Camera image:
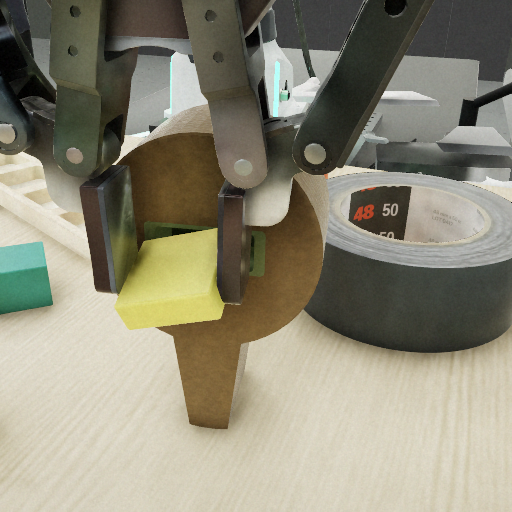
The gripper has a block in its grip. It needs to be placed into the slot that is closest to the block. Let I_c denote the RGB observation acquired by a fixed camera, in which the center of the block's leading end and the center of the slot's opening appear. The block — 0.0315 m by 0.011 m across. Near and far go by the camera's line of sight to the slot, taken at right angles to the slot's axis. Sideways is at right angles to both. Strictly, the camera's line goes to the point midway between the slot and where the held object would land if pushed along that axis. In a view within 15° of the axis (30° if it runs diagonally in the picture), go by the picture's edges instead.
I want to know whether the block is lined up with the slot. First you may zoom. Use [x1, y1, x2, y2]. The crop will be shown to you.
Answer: [130, 160, 330, 360]
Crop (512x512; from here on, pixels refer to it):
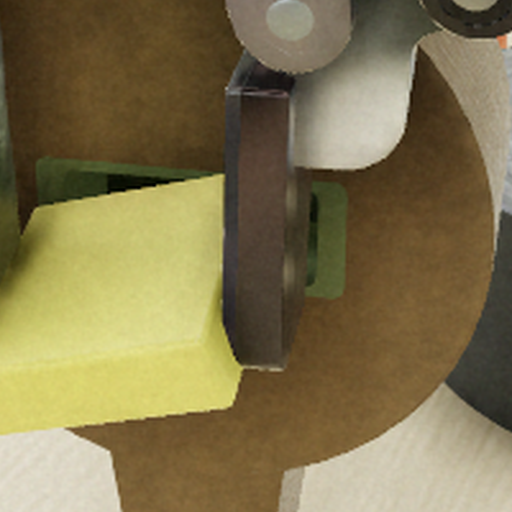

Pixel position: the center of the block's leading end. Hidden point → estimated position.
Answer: (156, 217)

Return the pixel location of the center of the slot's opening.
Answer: (190, 228)

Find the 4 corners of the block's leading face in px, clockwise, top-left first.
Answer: (32, 204), (253, 165), (281, 231), (66, 266)

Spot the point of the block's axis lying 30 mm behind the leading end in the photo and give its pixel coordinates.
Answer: (97, 381)

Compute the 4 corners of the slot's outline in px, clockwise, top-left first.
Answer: (62, 168), (318, 192), (316, 287), (68, 262)

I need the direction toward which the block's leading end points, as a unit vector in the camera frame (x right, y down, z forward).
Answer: [0.15, -0.65, 0.75]

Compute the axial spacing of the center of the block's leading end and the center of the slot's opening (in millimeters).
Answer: 5 mm

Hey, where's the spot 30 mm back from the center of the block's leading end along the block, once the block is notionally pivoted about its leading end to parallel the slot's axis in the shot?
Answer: (88, 334)

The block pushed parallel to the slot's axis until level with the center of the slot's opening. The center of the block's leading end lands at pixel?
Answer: (165, 201)

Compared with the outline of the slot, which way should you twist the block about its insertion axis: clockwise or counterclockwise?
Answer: Twist it clockwise.

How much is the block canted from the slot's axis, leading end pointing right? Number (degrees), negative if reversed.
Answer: -7

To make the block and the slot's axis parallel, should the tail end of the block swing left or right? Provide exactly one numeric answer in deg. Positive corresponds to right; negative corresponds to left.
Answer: -7

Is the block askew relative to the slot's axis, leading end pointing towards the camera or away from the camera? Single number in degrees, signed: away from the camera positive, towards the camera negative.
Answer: -11

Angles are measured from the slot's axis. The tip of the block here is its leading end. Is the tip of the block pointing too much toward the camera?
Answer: Yes

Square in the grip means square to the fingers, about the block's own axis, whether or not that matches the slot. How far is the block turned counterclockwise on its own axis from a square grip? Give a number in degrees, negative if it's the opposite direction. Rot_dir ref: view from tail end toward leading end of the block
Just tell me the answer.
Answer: 18

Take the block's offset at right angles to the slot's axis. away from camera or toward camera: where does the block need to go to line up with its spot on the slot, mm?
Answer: away from camera, 2 mm

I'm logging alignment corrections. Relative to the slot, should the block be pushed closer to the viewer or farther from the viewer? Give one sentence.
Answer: It should be pushed farther from the viewer.

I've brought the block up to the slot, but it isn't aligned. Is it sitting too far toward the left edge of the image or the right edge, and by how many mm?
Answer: The left edge, 5 mm
